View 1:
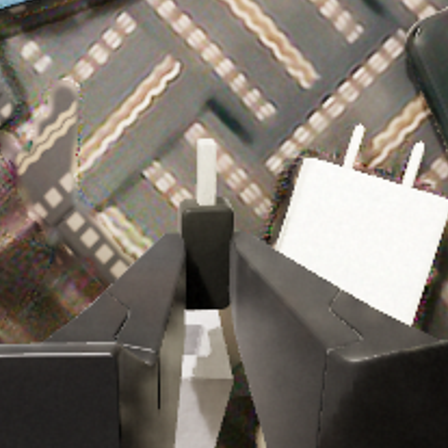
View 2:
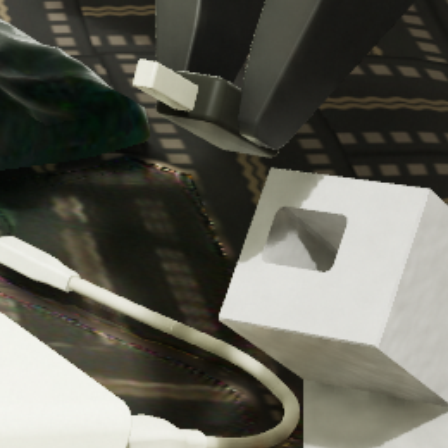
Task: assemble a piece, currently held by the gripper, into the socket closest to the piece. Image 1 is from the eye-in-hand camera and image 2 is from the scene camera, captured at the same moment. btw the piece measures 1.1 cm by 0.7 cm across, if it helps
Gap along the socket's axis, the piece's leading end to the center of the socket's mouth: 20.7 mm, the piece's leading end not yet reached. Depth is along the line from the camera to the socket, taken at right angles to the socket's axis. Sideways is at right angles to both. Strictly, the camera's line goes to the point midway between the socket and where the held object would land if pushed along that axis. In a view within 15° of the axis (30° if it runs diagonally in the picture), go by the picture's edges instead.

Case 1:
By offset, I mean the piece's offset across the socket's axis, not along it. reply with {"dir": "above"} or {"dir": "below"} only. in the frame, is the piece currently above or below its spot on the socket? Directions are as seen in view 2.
{"dir": "above"}
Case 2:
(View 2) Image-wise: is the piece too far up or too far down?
Too far up
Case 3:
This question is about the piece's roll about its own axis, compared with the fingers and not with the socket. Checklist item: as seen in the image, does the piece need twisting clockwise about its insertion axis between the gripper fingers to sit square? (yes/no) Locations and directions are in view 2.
Yes
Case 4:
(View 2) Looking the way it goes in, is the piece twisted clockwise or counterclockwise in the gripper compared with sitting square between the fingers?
It's twisted counterclockwise in the gripper.
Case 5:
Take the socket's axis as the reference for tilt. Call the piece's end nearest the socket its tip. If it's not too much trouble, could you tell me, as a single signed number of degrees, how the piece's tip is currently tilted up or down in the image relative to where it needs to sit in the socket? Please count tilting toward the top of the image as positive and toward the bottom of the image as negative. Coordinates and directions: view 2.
+5°
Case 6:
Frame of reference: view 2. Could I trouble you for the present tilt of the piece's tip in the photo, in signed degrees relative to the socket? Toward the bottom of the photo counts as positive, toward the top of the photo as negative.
-5°
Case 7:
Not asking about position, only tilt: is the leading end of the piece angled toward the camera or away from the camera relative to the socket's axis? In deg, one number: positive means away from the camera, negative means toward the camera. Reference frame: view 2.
11
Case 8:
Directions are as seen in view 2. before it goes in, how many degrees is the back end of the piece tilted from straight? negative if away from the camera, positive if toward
+11°
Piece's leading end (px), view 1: (204, 302)
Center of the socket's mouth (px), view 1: (181, 338)
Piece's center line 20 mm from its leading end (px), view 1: (205, 219)
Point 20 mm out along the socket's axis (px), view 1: (194, 277)
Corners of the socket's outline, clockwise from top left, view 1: (152, 322), (205, 325), (212, 356), (154, 354)
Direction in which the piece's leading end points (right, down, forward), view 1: [0.00, 0.96, 0.28]
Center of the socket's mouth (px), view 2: (304, 238)
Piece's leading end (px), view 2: (255, 134)
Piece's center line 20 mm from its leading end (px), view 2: (198, 101)
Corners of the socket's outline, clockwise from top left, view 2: (278, 205), (350, 215), (330, 273), (259, 261)
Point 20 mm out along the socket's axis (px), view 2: (244, 189)
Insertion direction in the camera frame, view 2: [0.44, 0.36, 0.82]
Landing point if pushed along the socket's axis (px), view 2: (317, 187)
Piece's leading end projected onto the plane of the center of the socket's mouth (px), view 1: (189, 369)
